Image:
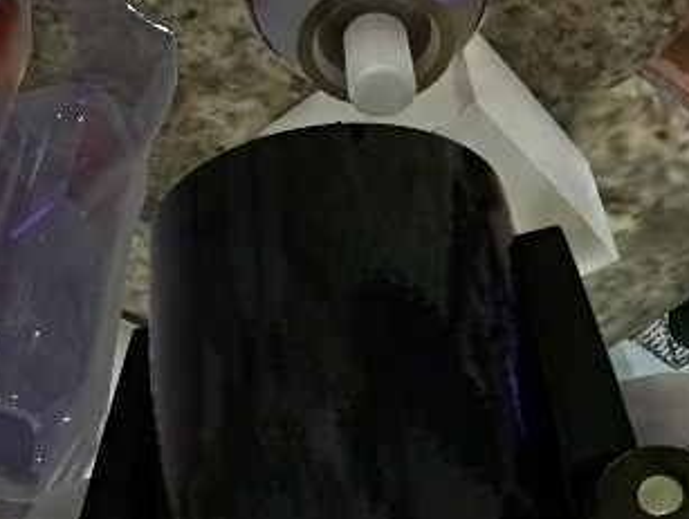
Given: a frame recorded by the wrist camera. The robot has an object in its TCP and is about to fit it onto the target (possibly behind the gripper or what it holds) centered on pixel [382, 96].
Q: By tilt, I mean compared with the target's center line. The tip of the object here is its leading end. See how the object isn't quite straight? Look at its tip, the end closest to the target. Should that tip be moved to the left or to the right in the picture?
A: Right
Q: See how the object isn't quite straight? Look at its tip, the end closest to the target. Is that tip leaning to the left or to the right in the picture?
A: Left
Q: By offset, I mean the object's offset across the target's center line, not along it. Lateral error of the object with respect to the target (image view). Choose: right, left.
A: Left
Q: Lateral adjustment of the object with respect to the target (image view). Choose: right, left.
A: Right
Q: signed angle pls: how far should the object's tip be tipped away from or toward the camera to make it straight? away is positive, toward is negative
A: +6°
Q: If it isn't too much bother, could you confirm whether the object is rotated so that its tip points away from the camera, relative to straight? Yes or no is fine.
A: No
